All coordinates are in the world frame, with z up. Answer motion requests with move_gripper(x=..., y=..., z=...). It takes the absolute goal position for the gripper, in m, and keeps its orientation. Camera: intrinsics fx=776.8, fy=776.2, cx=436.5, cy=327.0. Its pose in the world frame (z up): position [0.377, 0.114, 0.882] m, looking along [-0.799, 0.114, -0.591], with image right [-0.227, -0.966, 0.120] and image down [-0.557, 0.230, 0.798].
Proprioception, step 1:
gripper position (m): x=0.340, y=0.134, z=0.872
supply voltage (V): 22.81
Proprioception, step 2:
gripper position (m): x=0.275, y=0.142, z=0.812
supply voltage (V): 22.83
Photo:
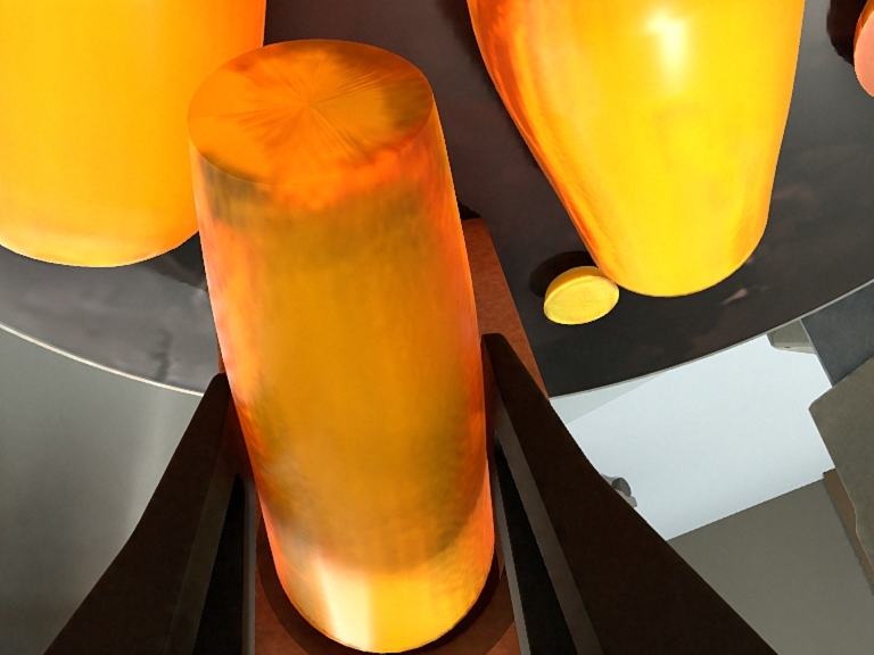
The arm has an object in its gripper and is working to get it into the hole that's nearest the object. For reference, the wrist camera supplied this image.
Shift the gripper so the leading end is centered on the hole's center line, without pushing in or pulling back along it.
move_gripper(x=0.274, y=0.140, z=0.812)
